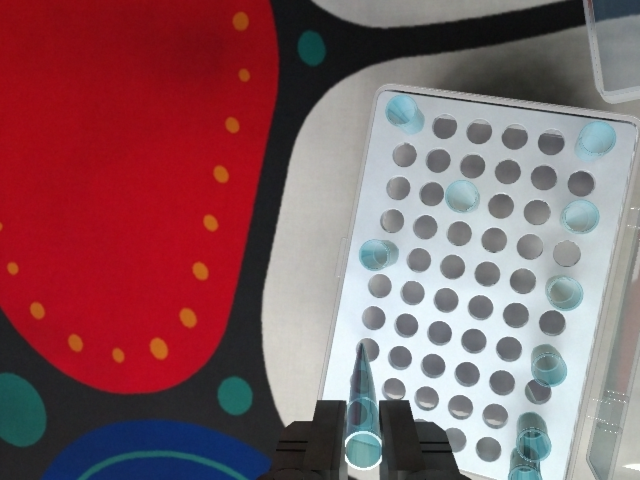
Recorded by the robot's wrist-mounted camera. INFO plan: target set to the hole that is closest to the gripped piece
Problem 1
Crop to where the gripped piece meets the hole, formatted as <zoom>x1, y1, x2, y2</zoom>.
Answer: <zoom>310, 300, 410, 400</zoom>
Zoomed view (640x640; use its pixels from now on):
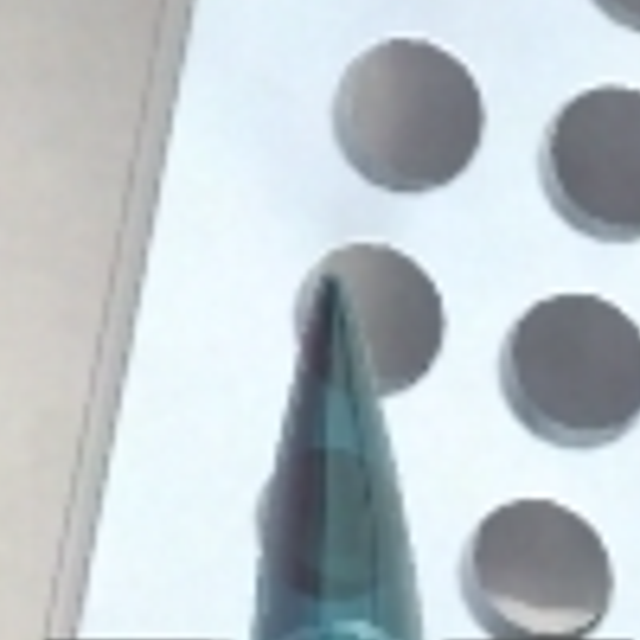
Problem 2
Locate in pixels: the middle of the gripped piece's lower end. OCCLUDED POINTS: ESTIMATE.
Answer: [332, 286]
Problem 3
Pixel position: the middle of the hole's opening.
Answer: [368, 319]
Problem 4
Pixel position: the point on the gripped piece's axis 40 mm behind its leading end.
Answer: [337, 600]
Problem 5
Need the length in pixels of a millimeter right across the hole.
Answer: 19.6
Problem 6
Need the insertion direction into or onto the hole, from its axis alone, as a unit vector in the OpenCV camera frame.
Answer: [0.27, -0.02, 0.96]
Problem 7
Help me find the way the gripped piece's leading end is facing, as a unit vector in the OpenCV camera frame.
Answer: [0.06, -0.16, 0.99]
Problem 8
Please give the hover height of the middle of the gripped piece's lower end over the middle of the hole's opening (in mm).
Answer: 0.9 mm
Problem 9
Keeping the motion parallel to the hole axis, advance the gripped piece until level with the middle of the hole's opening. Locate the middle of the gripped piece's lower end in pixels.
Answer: [336, 283]
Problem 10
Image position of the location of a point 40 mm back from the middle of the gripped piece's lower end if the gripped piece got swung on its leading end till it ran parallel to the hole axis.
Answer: [124, 453]
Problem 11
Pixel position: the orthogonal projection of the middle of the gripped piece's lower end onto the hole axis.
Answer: [364, 322]
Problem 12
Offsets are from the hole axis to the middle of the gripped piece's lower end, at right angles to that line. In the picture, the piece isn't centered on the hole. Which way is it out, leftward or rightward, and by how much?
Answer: Leftward, 1.6 mm
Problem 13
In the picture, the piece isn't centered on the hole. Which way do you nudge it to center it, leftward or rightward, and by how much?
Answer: Rightward, 1.6 mm
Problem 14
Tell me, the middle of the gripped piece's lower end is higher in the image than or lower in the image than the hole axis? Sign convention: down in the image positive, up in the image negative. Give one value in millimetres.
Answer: -1.7
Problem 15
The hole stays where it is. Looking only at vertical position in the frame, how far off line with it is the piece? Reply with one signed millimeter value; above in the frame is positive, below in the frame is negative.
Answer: +1.7 mm
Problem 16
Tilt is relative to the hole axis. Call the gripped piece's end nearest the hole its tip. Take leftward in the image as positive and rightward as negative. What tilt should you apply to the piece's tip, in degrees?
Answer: -12°
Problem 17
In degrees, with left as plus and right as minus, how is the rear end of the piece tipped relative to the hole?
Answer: -12°
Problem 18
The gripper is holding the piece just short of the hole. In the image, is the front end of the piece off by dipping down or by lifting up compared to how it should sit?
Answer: up
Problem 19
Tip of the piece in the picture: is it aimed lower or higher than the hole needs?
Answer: higher
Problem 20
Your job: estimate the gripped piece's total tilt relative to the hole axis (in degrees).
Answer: 15°
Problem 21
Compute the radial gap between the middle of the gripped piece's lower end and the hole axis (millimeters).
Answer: 2.4 mm
